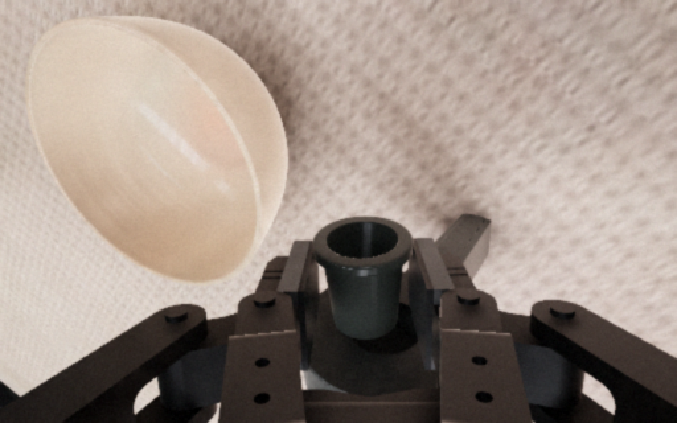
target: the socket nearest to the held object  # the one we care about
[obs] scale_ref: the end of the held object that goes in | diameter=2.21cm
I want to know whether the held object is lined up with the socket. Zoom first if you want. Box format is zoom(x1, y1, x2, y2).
zoom(260, 200, 480, 420)
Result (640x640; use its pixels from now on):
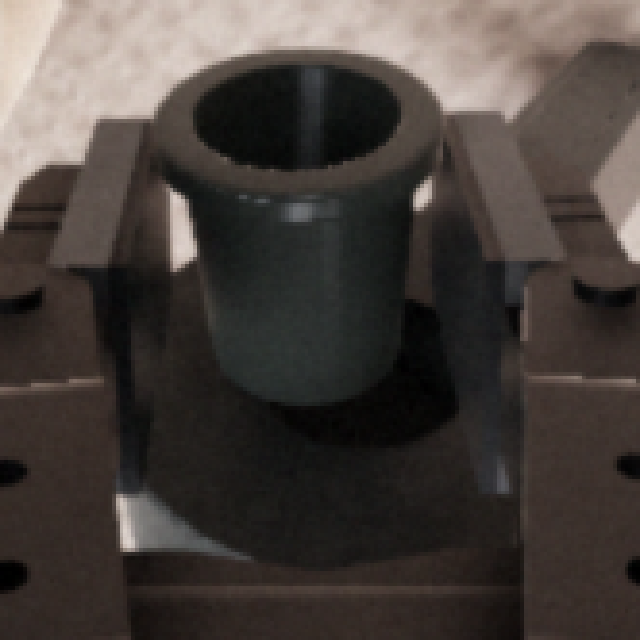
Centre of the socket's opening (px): [365, 365]
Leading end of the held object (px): [307, 349]
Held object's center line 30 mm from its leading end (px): [296, 116]
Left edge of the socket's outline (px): [257, 371]
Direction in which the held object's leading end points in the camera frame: [0.06, 0.89, 0.46]
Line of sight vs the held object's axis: 50 degrees
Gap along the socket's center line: 3 mm
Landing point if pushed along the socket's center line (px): [308, 369]
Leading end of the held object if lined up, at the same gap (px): [364, 345]
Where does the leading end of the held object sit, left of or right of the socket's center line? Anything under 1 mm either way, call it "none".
Left
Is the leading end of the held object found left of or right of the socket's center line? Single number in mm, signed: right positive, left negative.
-6
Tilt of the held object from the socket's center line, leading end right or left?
Left
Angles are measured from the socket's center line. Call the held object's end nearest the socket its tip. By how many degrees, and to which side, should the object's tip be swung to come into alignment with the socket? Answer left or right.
2 degrees, right
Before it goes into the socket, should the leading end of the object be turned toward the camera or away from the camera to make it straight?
away
